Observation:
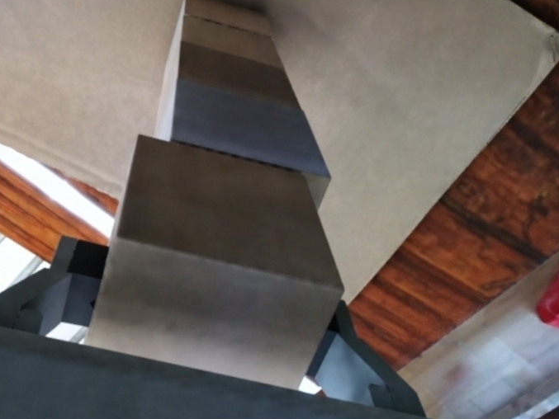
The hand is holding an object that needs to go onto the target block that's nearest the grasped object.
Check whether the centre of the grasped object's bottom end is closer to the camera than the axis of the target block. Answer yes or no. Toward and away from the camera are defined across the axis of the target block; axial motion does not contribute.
yes
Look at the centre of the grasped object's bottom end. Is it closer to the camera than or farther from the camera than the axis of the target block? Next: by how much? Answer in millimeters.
closer, 4 mm
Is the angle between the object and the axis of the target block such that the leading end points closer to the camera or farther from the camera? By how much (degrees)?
farther, 1 deg
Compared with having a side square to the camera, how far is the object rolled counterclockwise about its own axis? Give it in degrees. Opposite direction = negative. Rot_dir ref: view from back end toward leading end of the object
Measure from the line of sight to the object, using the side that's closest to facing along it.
-17
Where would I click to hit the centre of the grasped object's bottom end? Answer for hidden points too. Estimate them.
[198, 227]
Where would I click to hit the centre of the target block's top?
[227, 229]
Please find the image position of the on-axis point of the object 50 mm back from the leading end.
[200, 329]
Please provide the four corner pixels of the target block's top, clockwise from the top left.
[168, 137], [333, 177], [278, 310], [129, 277]
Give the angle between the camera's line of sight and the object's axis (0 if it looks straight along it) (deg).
34 deg
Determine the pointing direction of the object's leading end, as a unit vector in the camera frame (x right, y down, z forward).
[0.00, -0.38, 0.93]
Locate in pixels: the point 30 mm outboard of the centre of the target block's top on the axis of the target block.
[231, 285]
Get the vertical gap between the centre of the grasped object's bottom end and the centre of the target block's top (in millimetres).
3 mm
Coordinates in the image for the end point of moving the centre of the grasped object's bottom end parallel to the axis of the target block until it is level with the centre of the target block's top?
[198, 221]
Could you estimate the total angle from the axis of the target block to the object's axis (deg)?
1 deg
